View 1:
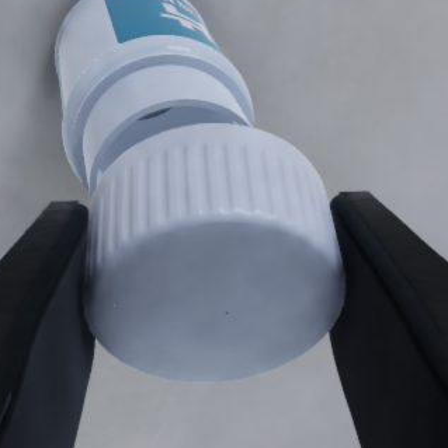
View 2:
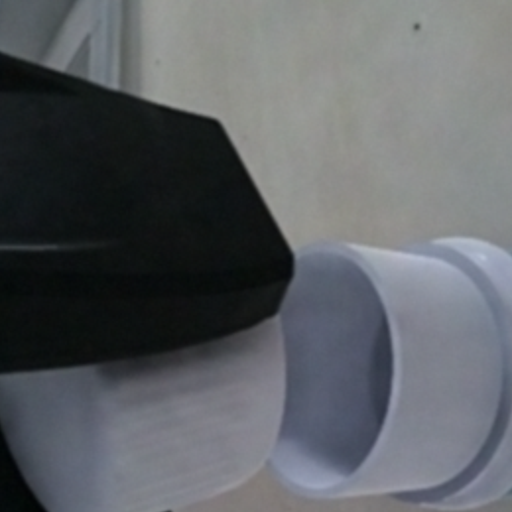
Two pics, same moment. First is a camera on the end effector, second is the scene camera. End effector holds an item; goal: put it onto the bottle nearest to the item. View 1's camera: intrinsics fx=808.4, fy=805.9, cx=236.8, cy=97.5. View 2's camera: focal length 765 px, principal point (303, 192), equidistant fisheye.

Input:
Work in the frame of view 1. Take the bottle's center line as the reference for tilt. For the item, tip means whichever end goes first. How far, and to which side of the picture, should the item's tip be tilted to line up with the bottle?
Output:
12° to the left
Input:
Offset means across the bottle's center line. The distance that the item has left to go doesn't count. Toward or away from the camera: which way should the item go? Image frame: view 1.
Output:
Away from the camera
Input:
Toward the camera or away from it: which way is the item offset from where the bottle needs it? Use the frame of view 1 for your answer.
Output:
Toward
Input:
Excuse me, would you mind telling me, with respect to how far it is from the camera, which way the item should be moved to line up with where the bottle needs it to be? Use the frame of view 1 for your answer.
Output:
Farther from the camera
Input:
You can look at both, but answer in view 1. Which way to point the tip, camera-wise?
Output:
Away from the camera.
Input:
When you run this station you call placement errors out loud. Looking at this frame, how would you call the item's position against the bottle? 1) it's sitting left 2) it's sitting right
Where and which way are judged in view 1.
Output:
2
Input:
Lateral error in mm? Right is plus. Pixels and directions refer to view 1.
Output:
2 mm
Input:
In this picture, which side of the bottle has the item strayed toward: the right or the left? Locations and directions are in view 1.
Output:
It has strayed toward the right.
